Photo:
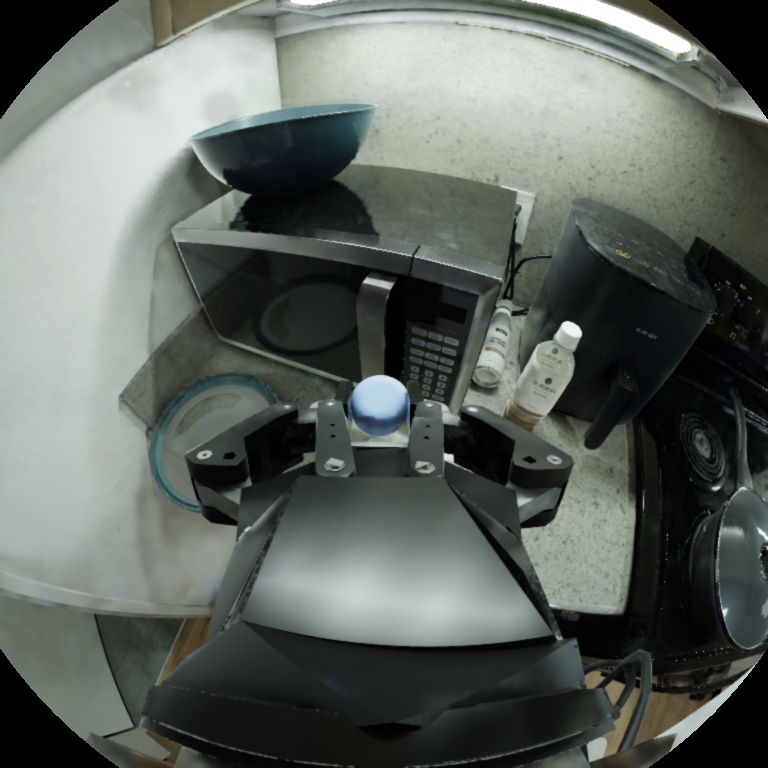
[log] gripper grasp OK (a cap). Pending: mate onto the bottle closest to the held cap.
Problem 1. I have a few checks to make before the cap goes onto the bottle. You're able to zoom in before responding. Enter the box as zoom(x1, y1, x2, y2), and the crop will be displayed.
zoom(320, 370, 460, 510)
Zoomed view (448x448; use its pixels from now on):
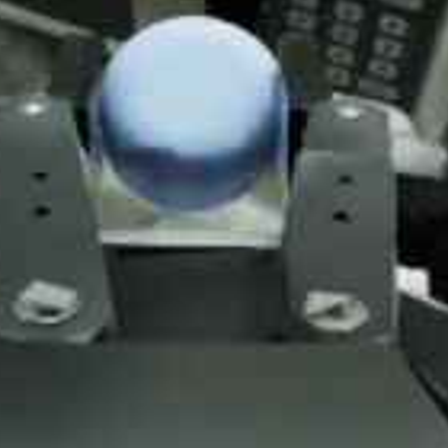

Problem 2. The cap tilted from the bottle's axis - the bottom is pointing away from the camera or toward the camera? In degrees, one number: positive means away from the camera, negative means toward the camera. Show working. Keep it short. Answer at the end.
If it were straight, the cap would be seen about 32° from end-on
It's seen about 26° from end-on
Its tail end leans 32 - 26 = 6° toward the camera, so its bottom points away from the camera
=> +6

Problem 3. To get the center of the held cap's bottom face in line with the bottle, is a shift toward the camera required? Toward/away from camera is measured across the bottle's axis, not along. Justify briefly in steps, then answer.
Bottom at (192, 129), bottle at (193, 270)
Gap along the axis ≈ 34.3 mm
Pushed straight on, it lands at (193, 217)
Its miss has a component of 53.8 px away from the camera
Scale that way ≈ 4.36 px/mm
Offset = 53.8 / 4.36 = 12.3 mm
=> Yes
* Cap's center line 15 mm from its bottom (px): (192, 90)
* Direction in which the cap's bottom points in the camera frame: [-0.01, 0.51, 0.86]
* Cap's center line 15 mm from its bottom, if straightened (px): (191, 81)
